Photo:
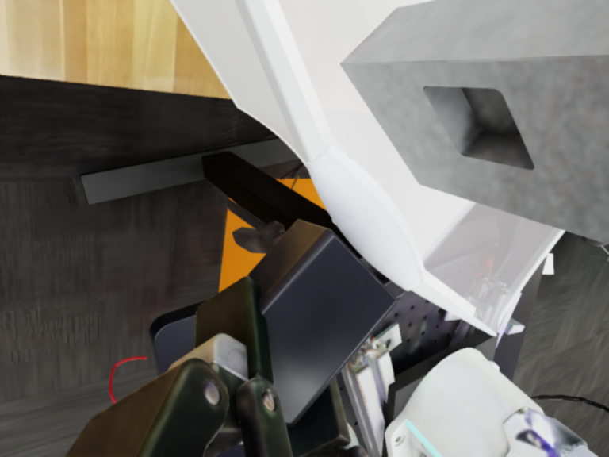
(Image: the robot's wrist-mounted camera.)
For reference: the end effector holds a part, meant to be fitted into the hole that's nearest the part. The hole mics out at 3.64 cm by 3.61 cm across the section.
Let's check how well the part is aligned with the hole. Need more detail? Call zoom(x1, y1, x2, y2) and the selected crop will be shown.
zoom(239, 87, 609, 457)
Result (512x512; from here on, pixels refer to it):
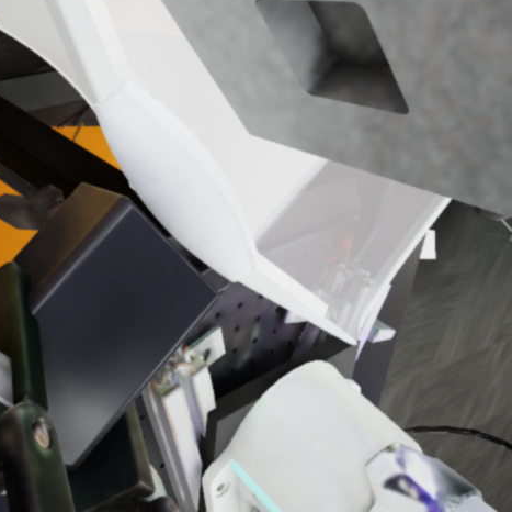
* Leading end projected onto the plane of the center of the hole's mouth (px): (316, 49)
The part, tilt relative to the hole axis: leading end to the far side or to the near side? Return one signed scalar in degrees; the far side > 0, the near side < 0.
1
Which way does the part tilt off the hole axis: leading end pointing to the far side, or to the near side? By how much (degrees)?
1 degree to the far side
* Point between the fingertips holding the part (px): (39, 330)
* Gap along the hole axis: 66.6 mm
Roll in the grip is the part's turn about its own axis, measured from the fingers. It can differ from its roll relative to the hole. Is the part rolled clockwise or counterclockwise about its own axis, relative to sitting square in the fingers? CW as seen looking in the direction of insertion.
Counterclockwise
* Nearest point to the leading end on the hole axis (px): (158, 243)
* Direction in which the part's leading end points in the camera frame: [0.68, -0.72, 0.13]
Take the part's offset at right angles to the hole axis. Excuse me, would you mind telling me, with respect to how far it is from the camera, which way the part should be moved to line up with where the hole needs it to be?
Nearer the camera
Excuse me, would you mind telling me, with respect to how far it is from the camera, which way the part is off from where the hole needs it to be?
Too far from the camera
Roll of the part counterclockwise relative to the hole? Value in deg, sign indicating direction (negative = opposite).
15
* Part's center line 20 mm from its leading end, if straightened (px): (94, 294)
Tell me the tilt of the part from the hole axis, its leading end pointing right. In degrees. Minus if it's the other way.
0
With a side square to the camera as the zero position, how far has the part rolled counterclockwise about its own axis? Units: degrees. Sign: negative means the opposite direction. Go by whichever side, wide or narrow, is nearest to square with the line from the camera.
-24
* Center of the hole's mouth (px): (329, 55)
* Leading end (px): (147, 235)
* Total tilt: 1 degree
